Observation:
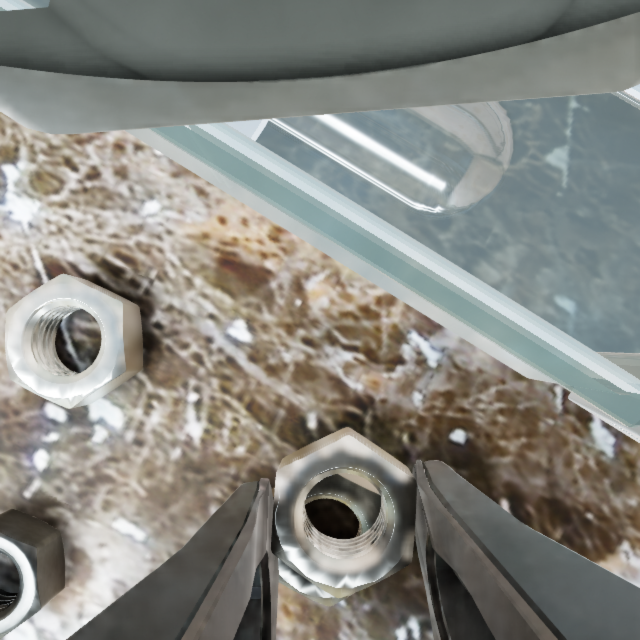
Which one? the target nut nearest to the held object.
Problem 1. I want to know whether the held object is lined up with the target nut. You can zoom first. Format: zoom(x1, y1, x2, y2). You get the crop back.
zoom(150, 280, 490, 620)
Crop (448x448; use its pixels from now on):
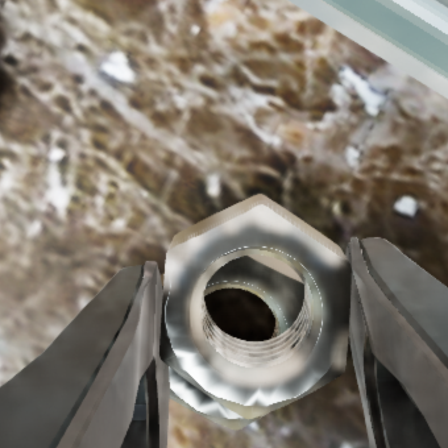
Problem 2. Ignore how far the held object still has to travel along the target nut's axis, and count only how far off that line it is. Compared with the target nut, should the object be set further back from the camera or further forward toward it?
Further back
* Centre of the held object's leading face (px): [253, 288]
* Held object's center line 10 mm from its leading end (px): [255, 308]
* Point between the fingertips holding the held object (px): [253, 298]
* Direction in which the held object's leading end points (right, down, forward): [0.02, 0.04, 1.00]
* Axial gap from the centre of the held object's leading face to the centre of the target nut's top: 3.5 mm
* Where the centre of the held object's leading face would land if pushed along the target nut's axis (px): [253, 282]
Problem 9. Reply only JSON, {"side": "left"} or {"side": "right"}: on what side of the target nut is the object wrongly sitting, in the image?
{"side": "right"}
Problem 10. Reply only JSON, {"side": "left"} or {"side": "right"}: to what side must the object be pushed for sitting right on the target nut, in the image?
{"side": "left"}
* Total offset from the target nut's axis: 8.9 mm
